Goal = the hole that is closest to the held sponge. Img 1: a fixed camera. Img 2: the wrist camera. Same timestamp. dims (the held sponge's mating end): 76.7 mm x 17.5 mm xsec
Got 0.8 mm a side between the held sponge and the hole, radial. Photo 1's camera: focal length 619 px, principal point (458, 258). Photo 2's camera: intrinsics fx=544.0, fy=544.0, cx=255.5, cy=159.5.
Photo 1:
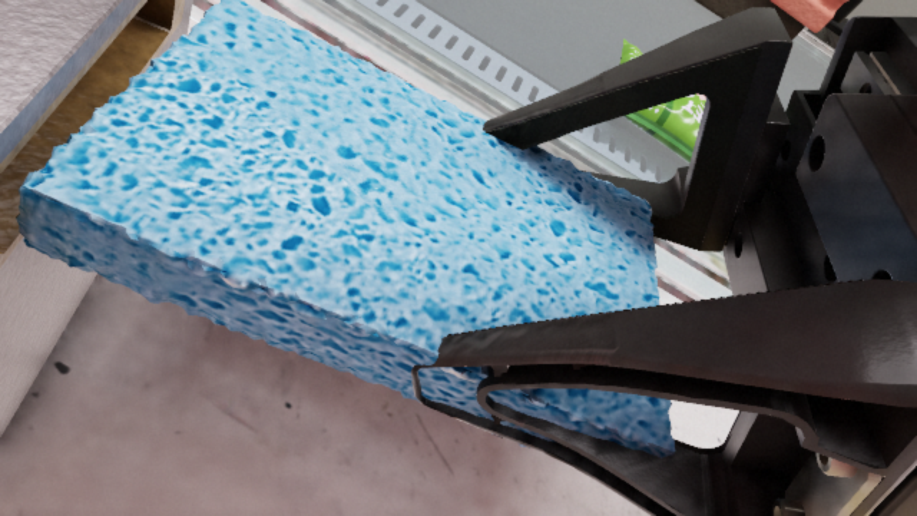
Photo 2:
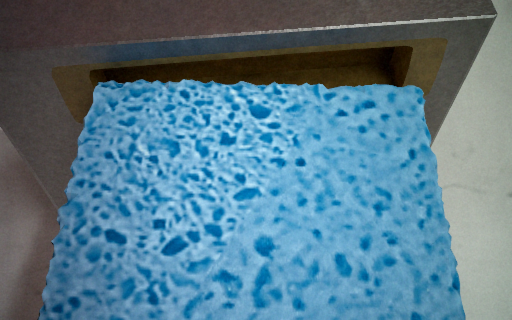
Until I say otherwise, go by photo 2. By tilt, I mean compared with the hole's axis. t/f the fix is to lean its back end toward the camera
false

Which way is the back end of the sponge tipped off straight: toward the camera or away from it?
The back end is tipped toward the camera.

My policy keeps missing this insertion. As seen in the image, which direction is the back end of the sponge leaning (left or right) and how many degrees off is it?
Left, 6.6 degrees

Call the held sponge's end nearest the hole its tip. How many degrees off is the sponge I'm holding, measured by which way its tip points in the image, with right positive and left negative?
6.6°
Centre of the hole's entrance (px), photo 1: (105, 86)
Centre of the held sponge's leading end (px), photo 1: (136, 96)
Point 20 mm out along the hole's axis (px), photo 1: (207, 126)
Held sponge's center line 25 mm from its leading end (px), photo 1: (255, 149)
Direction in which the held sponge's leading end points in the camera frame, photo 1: [-0.90, -0.40, -0.19]
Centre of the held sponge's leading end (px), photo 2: (259, 100)
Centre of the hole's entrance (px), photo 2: (254, 82)
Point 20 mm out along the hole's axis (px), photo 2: (263, 149)
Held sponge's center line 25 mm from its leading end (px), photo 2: (257, 188)
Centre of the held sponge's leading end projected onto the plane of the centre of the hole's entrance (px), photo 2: (256, 82)
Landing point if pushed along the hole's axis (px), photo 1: (106, 84)

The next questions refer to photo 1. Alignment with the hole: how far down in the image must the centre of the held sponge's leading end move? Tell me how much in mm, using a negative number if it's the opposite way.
0.4
